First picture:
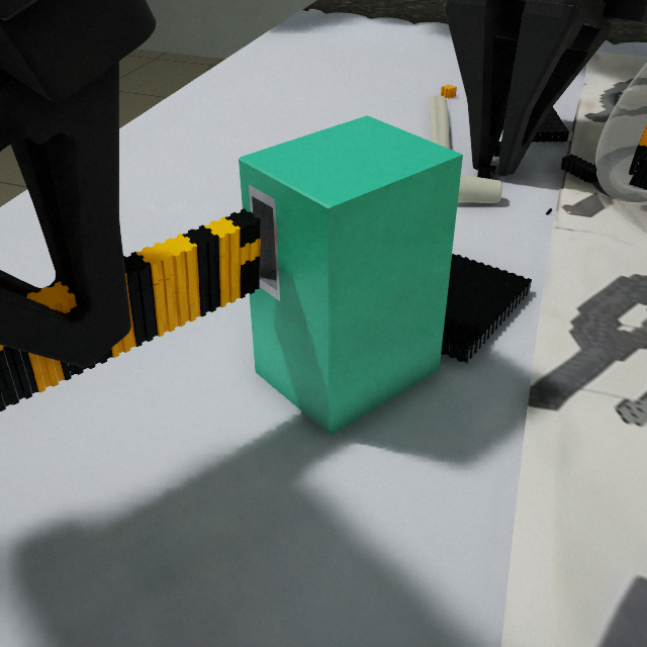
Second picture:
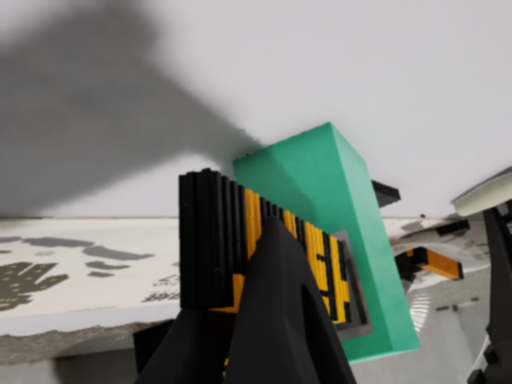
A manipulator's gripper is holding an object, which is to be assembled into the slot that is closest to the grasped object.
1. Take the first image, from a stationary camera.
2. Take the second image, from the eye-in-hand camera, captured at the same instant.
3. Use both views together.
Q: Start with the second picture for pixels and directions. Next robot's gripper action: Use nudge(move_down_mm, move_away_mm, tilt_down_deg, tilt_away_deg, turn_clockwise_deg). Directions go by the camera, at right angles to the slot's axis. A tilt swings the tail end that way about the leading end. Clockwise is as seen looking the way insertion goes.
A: nudge(0.0, -0.1, 1, -1, -9)

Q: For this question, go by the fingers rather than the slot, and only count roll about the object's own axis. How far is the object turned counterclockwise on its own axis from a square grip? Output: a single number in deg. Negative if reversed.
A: -8
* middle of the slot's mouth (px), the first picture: (264, 244)
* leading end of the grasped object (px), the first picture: (253, 249)
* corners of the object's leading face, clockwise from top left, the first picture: (246, 207), (262, 220), (260, 288), (245, 275)
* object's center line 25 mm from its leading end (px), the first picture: (172, 284)
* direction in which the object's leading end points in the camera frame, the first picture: [0.76, -0.40, 0.51]
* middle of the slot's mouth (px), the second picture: (341, 284)
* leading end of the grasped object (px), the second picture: (337, 283)
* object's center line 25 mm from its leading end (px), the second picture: (306, 273)
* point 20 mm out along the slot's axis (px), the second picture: (319, 278)
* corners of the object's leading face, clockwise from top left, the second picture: (322, 246), (344, 243), (352, 323), (329, 325)
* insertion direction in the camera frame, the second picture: [0.43, 0.24, 0.87]
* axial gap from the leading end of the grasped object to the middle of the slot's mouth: 3.8 mm
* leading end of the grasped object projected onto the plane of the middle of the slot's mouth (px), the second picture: (340, 284)
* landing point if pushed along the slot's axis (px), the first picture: (265, 244)
